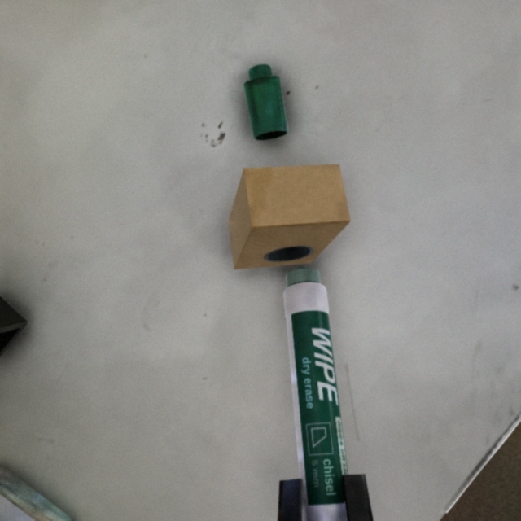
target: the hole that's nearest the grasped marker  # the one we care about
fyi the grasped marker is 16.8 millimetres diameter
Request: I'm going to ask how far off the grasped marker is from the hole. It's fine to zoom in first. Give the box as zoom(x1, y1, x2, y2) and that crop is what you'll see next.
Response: zoom(180, 180, 410, 410)
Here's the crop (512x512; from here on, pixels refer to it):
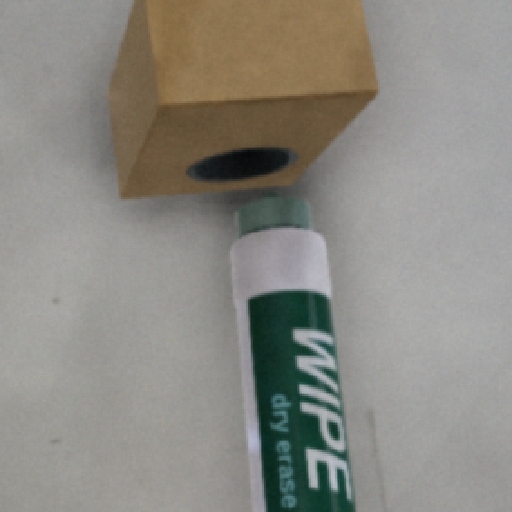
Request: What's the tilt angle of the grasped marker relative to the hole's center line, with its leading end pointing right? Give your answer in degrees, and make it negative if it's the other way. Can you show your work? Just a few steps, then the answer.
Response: Leading end at (270, 192)
50 mm back along its center line: (300, 475)
If it were straight, that would be at (317, 477)
The difference has a component of 17.2 px left
At about 6.11 px/mm, that's 17.2 / 6.11 = 2.8 mm
Its rear end leans asin(2.8 / 50) = 3° that way, so its leading end points right
Answer: 3
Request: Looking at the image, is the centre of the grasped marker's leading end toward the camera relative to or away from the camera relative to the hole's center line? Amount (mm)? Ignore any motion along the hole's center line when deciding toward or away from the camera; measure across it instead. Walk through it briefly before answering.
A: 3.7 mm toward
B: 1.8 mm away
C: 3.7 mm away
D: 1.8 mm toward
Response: Leading end at (270, 192), hole at (242, 165)
Gap along the axis ≈ 4.7 mm
Pushed straight in, it lands at (266, 167)
Its miss has a component of 5.5 px away from the camera
Scale that way ≈ 1.5 px/mm
Offset = 5.5 / 1.5 = 3.7 mm
Answer: C
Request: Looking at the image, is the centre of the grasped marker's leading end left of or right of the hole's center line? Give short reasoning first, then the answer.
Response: Leading end at (270, 192), hole at (242, 165)
Gap along the axis ≈ 4.7 mm
Pushed straight in, it lands at (266, 167)
Its miss has a component of 23.9 px right
Scale that way ≈ 5.57 px/mm
Offset = 23.9 / 5.57 = 4.3 mm
Answer: Right
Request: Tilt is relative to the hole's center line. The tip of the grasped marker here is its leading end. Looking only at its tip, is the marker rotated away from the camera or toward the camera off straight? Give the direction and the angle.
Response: Away from the camera, 9°
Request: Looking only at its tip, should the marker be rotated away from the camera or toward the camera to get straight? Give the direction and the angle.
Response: Toward the camera, 9°
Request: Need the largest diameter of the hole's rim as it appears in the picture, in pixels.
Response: 97
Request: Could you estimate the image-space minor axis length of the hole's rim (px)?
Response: 27
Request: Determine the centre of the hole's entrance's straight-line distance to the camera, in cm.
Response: 19.0 cm
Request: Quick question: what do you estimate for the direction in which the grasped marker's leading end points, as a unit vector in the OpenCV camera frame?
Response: [-0.06, -0.91, 0.42]
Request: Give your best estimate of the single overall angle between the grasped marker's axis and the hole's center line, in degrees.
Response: 10
